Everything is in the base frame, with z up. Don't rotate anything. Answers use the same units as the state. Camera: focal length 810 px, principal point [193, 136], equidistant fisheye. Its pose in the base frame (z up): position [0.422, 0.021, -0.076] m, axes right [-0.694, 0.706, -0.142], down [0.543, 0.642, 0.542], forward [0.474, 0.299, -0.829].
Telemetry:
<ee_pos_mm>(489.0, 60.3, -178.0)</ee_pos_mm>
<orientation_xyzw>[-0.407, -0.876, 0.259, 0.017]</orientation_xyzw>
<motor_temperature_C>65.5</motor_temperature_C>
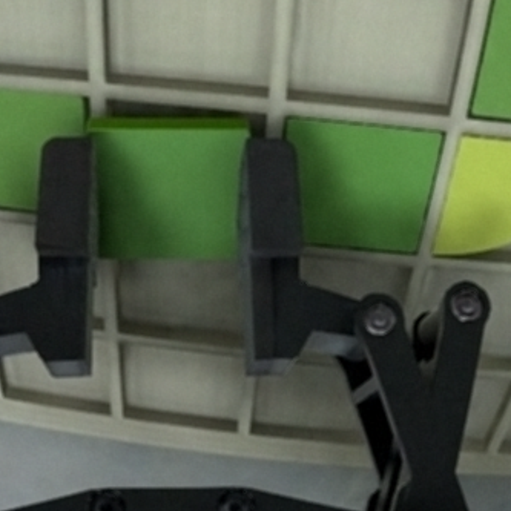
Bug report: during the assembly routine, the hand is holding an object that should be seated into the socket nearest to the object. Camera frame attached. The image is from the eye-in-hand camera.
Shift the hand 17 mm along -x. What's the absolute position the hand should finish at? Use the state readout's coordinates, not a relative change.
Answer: (472.0, 60.3, -178.0)
